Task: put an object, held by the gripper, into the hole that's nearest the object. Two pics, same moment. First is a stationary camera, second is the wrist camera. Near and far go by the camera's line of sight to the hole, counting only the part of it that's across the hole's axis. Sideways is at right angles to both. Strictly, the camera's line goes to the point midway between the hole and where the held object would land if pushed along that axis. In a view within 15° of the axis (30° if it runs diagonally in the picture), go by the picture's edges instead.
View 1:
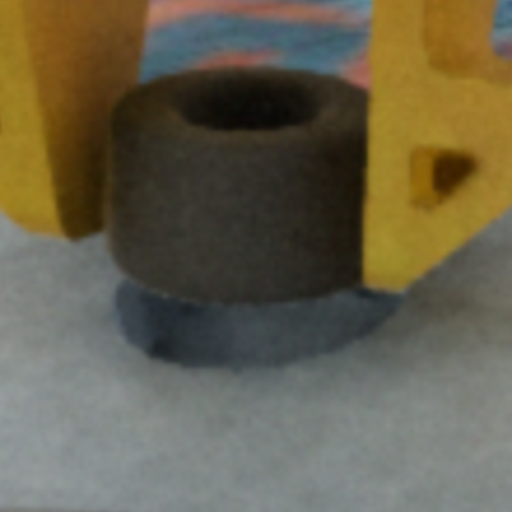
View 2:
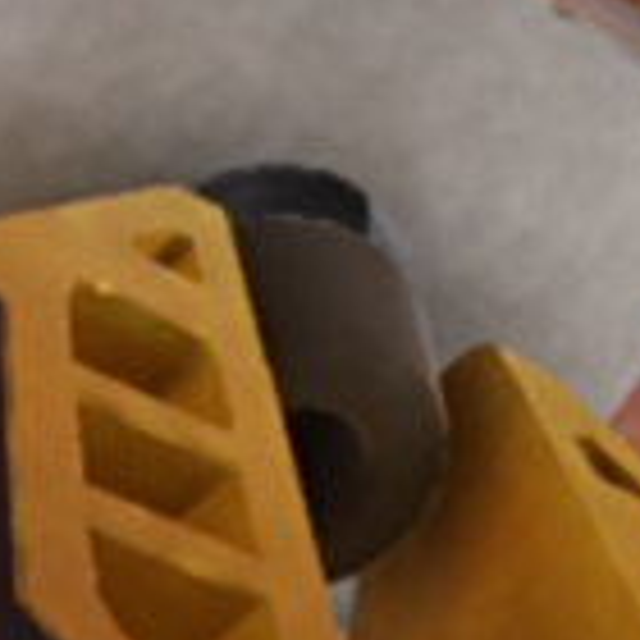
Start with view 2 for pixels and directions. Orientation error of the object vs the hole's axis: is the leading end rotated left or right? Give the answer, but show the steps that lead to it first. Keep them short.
Leading end at (258, 345)
10 mm back along its center line: (282, 441)
If it were straight, that would be at (299, 430)
The difference has a component of 20.3 px left
At about 14.2 px/mm, that's 20.3 / 14.2 = 1.4 mm
Its back end leans asin(1.4 / 10) = 8° that way, so its leading end points right
Answer: right
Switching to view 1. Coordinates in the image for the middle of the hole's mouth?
(264, 288)
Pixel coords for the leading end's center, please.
(260, 251)
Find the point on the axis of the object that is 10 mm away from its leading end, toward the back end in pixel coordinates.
(252, 147)
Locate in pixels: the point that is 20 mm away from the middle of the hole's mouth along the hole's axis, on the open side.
(224, 89)
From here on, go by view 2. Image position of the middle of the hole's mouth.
(247, 314)
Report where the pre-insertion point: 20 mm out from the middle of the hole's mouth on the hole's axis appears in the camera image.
(331, 486)
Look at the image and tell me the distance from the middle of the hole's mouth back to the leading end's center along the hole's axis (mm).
3.8
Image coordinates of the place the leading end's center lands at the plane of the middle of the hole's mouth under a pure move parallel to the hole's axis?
(243, 315)
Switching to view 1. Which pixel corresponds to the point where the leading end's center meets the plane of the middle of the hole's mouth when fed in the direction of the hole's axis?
(267, 287)
